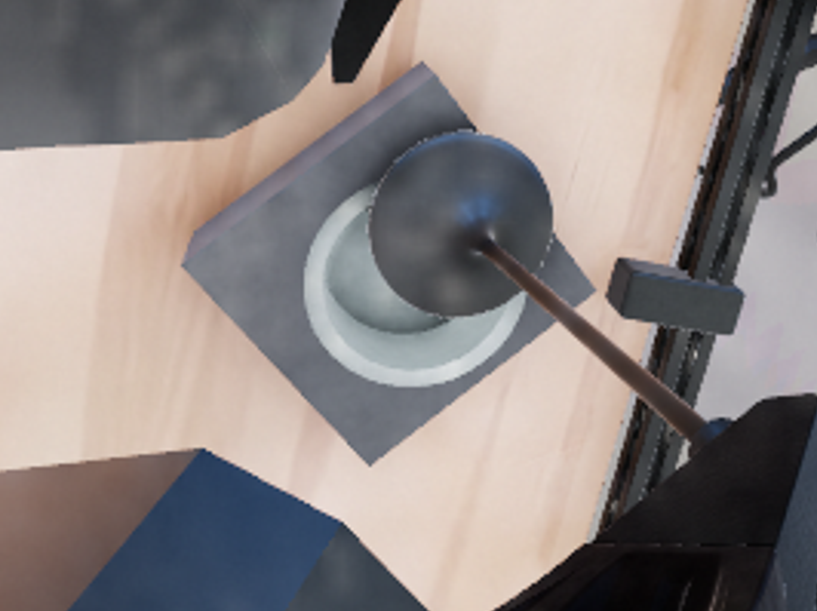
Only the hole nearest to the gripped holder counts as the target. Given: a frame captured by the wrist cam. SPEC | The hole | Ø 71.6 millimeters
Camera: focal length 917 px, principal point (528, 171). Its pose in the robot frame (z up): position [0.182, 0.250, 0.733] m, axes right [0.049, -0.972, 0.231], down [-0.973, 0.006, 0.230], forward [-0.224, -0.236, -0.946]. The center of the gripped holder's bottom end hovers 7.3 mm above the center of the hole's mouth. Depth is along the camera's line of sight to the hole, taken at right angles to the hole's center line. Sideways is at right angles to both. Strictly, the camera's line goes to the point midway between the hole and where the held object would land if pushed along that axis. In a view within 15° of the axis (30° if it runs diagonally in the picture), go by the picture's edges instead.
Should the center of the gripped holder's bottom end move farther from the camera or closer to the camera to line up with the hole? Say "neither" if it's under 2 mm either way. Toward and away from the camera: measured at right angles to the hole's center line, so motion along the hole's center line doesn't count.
farther

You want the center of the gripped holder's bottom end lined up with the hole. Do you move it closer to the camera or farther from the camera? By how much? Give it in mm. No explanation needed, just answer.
16.9 mm farther

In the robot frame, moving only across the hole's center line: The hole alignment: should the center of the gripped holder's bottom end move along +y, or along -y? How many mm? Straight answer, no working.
14.2 mm +y

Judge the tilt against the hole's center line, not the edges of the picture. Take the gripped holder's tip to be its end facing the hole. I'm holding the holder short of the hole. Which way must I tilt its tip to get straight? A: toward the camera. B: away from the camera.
A

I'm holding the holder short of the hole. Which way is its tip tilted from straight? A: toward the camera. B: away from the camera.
B

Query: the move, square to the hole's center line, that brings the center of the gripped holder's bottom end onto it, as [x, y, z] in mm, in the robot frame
[-25.0, 14.2, 0.0]

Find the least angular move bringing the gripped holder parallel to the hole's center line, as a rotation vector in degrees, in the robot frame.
[-5, -4, 0]
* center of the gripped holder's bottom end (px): (461, 224)
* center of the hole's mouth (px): (419, 282)
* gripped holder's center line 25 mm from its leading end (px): (479, 239)
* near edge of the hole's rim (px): (381, 200)
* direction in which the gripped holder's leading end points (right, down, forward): [-0.31, -0.16, 0.94]
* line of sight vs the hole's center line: 21.3°
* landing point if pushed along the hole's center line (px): (458, 218)
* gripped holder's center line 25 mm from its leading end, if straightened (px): (473, 244)
